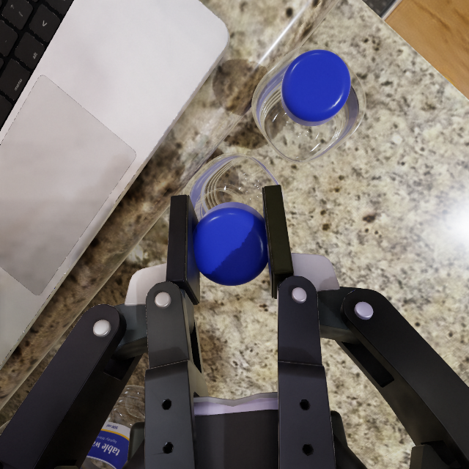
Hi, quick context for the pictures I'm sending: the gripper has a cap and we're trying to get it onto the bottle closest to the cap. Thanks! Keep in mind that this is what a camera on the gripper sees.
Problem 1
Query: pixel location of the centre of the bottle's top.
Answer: [217, 215]

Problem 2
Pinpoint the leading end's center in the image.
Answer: [232, 238]

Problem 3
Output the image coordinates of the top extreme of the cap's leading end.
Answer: [232, 201]

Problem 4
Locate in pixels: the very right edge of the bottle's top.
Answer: [242, 216]

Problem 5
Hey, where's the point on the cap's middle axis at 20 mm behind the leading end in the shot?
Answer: [230, 250]

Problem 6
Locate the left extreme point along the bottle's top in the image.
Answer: [193, 215]

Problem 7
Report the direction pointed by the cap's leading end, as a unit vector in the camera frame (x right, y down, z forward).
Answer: [0.05, -0.20, 0.98]

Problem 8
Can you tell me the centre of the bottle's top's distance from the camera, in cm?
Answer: 17.7 cm

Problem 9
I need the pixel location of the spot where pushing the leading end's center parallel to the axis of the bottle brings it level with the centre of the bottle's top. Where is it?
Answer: [241, 226]

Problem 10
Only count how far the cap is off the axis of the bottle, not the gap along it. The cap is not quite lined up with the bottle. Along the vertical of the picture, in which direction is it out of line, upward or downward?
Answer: Downward

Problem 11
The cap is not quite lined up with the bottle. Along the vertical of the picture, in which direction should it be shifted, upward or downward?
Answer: Upward

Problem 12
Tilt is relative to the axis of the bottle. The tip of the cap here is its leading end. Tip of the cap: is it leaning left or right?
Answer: Left.
